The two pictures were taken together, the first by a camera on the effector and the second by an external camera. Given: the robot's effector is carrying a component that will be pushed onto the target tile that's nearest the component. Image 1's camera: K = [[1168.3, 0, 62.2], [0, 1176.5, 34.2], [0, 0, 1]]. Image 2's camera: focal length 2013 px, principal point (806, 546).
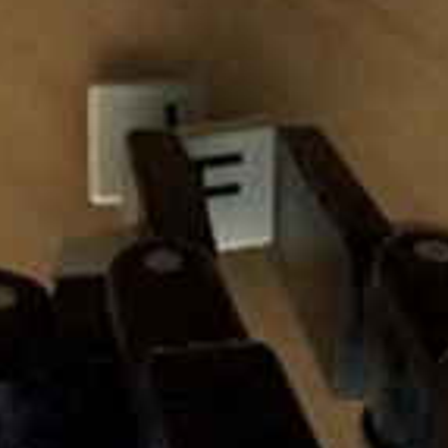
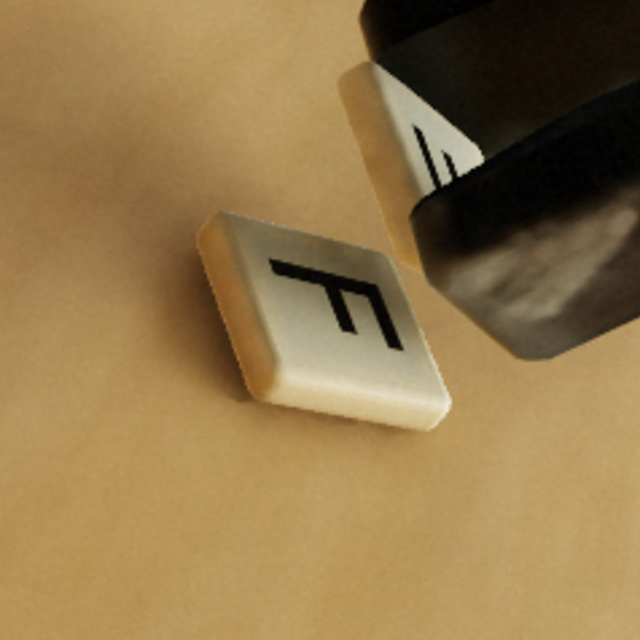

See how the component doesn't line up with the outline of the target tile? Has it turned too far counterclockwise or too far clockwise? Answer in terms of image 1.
counterclockwise
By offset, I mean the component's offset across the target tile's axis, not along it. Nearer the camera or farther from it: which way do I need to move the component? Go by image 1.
Nearer the camera.
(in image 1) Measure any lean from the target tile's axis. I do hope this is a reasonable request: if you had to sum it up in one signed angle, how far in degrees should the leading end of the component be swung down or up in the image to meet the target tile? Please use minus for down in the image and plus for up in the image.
-20°
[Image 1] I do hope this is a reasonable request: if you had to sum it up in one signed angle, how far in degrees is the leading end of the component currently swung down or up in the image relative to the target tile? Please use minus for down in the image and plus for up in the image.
+20°
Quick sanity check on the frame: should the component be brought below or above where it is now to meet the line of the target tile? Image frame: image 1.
Above
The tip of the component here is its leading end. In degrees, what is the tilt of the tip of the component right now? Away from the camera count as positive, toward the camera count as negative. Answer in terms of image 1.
+9°
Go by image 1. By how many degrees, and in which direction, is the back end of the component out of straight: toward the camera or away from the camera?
9°, toward the camera
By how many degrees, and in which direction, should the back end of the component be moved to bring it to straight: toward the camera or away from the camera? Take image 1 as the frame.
9°, away from the camera
